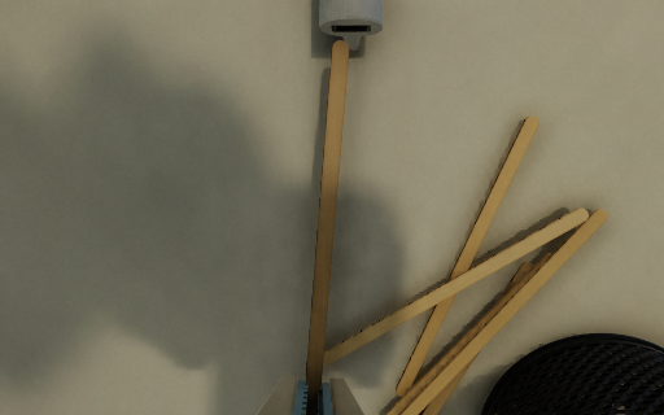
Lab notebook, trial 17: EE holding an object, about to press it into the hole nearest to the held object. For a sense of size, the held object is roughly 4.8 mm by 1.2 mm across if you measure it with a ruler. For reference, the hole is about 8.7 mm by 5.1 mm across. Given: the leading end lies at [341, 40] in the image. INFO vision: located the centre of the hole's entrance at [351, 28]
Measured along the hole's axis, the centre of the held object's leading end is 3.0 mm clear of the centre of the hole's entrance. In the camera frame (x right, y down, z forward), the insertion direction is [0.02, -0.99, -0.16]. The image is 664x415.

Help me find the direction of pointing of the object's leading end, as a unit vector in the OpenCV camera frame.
[0.08, -0.99, -0.09]

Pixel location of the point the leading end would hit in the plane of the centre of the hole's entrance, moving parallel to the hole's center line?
[341, 29]

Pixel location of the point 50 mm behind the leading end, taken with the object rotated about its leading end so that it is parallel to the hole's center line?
[337, 221]

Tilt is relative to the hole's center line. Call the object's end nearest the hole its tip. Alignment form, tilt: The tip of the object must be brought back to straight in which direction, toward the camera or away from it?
The tip must be brought back 4° toward the camera.

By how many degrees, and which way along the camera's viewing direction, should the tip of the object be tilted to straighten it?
4° toward the camera

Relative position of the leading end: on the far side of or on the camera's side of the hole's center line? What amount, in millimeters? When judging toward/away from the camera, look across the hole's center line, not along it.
far side, 0.6 mm

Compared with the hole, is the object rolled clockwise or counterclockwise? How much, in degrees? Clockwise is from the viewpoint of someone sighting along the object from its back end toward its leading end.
Can't tell exactly from this view: probably between 23 deg clockwise and 12 deg counterclockwise. A closer look or another angle would help.

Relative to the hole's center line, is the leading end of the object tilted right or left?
right

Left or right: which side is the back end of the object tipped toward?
Left
